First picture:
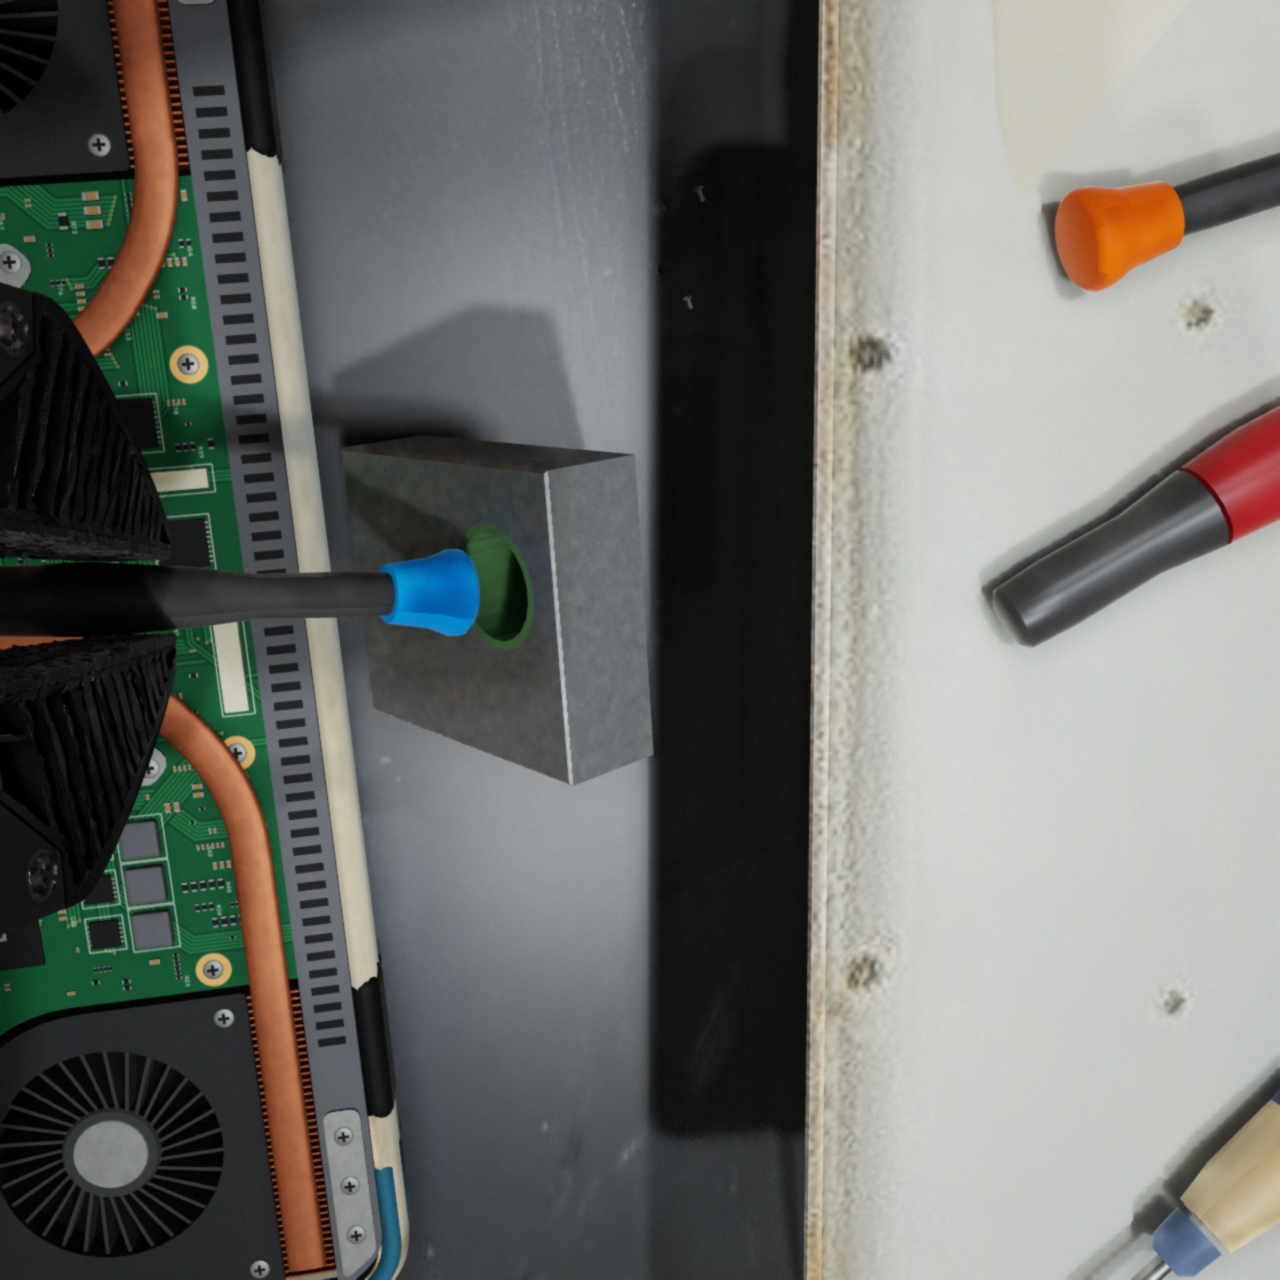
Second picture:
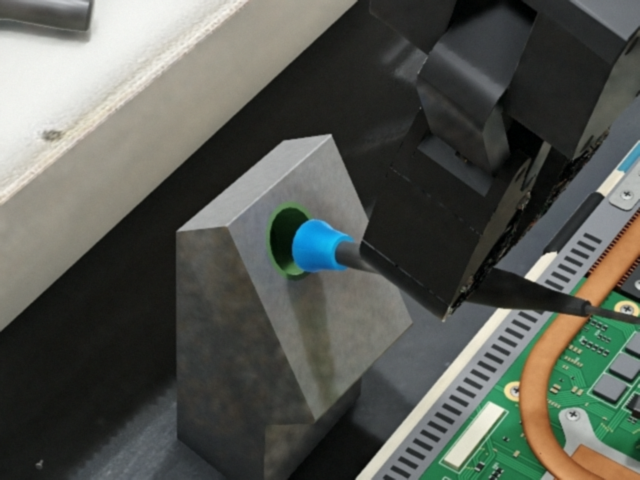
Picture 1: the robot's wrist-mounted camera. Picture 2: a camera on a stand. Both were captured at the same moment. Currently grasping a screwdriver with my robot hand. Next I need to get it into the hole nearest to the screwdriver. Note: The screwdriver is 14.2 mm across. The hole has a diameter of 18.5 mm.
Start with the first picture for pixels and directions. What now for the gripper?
Swing the screwdriver's tail end 11.8 deg toward the bottom of the picture and 7.6 deg nearer to the camera, pivoting on its leading end. Move the screwdriver 1.6 mm nearer to the camera. Then guide it straight in.
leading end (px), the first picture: [464, 592]
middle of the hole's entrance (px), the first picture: [493, 587]
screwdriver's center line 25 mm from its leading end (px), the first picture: [317, 595]
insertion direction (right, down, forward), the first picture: [0.74, -0.23, 0.64]
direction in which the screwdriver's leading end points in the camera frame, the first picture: [0.85, -0.04, 0.53]
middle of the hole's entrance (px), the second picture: [292, 241]
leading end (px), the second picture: [308, 244]
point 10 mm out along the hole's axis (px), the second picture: [320, 238]
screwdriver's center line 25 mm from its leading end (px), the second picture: [374, 259]
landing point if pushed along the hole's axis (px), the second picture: [295, 246]
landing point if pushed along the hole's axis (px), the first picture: [487, 586]

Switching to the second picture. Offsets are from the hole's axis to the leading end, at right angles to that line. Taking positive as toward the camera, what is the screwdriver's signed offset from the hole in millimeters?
-0.8 mm
